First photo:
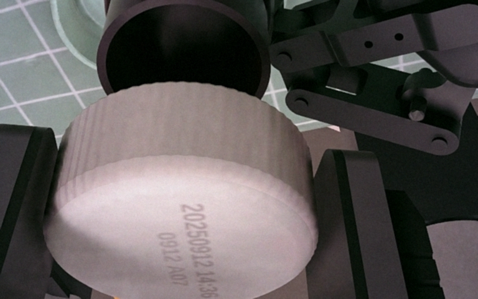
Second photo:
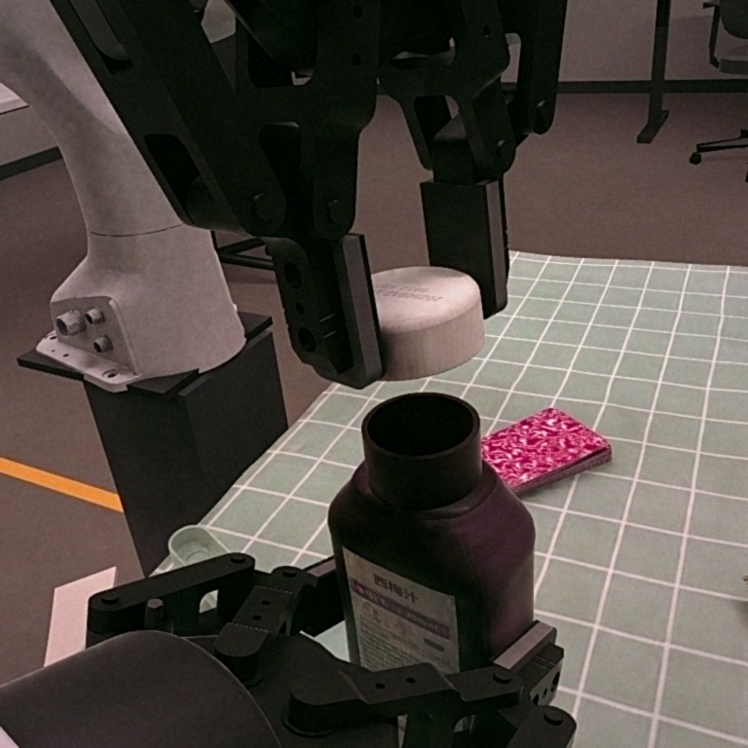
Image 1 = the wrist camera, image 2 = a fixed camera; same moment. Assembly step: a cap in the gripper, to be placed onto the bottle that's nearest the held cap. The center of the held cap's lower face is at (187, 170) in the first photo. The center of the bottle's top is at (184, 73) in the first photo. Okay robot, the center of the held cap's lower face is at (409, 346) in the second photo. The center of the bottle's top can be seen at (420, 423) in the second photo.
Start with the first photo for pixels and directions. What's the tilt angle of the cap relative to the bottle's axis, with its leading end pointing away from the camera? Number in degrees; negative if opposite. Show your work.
If it were straight, the cap would be seen about 48° from end-on
It's seen about 53° from end-on
Its rear end leans 53 - 48 = 5° away from the camera, so its leading end points towards the camera
=> -5
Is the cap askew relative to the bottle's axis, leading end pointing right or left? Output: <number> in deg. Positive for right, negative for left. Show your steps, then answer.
Leading end at (187, 170)
10 mm back along its center line: (184, 221)
If it were straight, that would be at (184, 218)
The difference has a component of 0.4 px right
At about 6.44 px/mm, that's 0.4 / 6.44 = 0.1 mm
Its rear end leans asin(0.1 / 10) = 1° that way, so its leading end points left
=> -1
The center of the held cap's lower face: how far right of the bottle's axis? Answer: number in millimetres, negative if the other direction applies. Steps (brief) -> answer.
Leading end at (187, 170), bottle at (184, 73)
Gap along the axis ≈ 25.8 mm
Pushed straight on, it lands at (193, 75)
Its miss has a component of 8.9 px right
Scale that way ≈ 4.99 px/mm
Offset = 8.9 / 4.99 = 1.8 mm
=> 1.8
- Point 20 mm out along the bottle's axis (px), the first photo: (178, 143)
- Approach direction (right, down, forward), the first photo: [-0.02, -0.71, 0.70]
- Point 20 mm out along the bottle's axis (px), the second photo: (415, 362)
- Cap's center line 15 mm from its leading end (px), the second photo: (401, 295)
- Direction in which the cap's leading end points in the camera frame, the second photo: [0.15, 0.89, 0.43]
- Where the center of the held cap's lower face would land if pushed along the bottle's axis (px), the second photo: (415, 425)
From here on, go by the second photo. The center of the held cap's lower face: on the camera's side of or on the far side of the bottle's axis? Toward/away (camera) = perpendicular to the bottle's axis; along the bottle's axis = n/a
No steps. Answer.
Camera's side
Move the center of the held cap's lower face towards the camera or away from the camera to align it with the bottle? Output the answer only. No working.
Away
